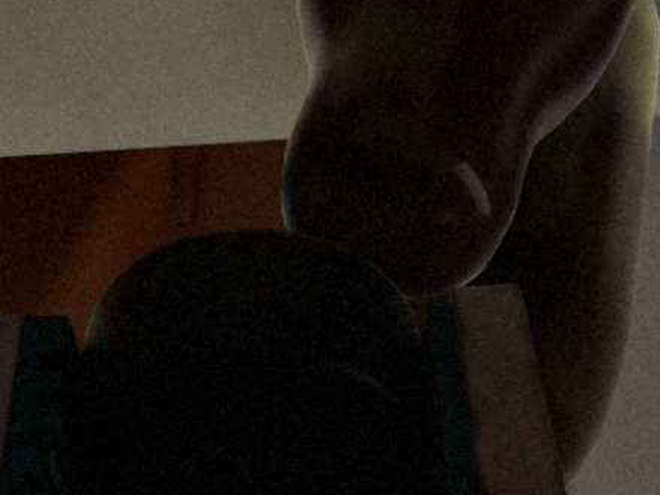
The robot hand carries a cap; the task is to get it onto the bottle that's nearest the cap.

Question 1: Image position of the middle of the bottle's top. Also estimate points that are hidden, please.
(383, 229)
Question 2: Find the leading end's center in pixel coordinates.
(254, 351)
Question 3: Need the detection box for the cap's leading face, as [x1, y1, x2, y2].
[87, 223, 421, 457]
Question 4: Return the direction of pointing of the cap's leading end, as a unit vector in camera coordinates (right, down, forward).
[0.03, -0.70, 0.71]
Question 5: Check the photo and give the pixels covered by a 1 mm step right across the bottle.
9.1
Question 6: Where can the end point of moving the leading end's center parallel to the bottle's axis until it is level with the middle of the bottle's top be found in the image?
(321, 178)
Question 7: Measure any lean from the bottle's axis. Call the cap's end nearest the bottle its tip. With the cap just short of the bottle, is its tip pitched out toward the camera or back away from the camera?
Back away from the camera
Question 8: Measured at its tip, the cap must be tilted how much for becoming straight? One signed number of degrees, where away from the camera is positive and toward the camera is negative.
-3.4°
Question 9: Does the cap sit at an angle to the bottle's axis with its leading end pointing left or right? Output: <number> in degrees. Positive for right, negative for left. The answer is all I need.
-13.4
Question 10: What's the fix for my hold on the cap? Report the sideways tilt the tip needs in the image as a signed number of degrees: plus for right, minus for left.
13.4°
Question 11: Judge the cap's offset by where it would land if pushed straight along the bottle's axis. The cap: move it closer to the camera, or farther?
Farther
